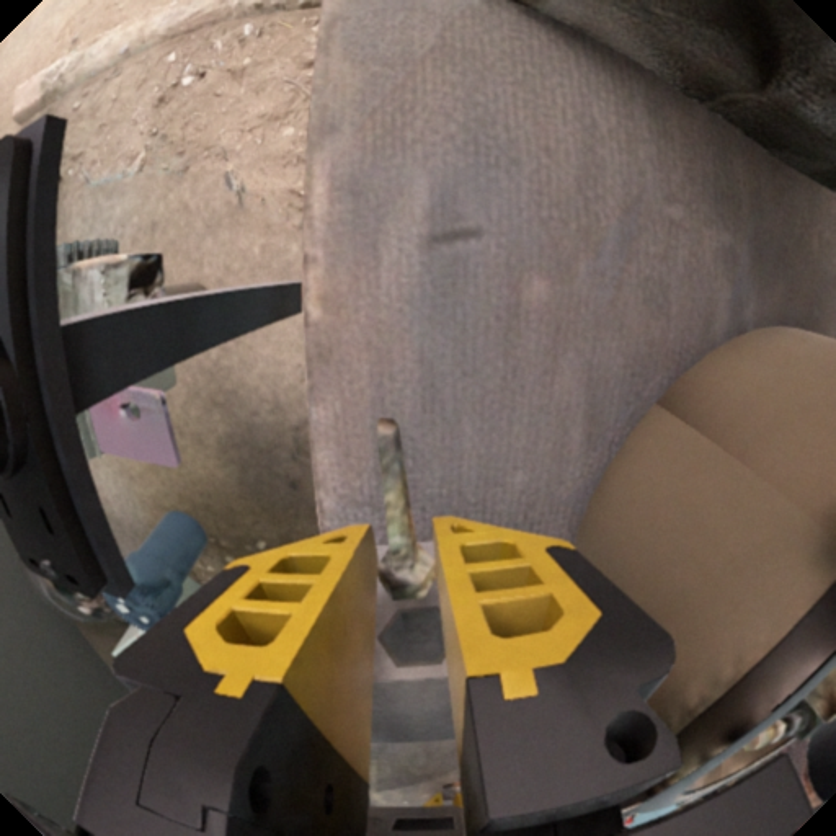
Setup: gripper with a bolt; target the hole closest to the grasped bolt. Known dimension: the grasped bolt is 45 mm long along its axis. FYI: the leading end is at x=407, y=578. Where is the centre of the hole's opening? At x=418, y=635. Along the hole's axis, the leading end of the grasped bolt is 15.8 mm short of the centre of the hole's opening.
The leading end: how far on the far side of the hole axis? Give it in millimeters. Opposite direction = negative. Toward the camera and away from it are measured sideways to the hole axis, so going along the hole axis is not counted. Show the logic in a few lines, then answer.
Leading end at x=407, y=578, hole at x=418, y=635
Gap along the axis ≈ 15.8 mm
Pushed straight in, it lands at x=414, y=616
Its miss has a component of 19.3 px to the far side
Scale that way ≈ 2.7 px/mm
Offset = 19.3 / 2.7 = 7.1 mm
So: 7.1
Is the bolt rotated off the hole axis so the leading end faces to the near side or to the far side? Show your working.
Leading end at x=407, y=578
30 mm back along its center line: x=389, y=490
If it were straight, that would be at x=391, y=481
The difference has a component of 8.0 px to the near side
At about 2.37 px/mm, that's 8.0 / 2.37 = 3.4 mm
Its tail end leans asin(3.4 / 30) = 7° that way, so its leading end points to the far side
So: far side
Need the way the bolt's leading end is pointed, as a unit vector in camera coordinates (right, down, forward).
[0.11, 0.88, 0.47]
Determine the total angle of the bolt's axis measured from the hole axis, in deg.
7
